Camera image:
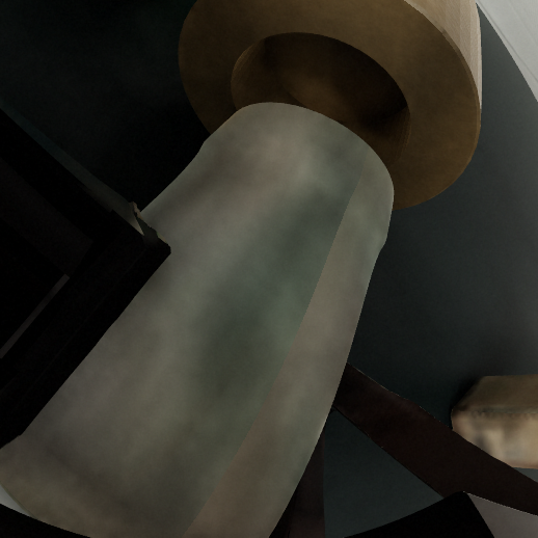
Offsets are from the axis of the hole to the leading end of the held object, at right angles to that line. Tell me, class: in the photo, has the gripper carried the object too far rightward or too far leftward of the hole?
It has carried it too far rightward.

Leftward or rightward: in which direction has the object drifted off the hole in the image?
Rightward

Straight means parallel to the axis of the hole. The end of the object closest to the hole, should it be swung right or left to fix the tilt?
It should be swung left.

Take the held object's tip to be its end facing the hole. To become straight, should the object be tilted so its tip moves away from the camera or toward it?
It should be tilted so its tip moves away from the camera.

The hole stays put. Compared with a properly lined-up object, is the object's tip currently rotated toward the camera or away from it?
The tip is rotated 4° toward the camera.
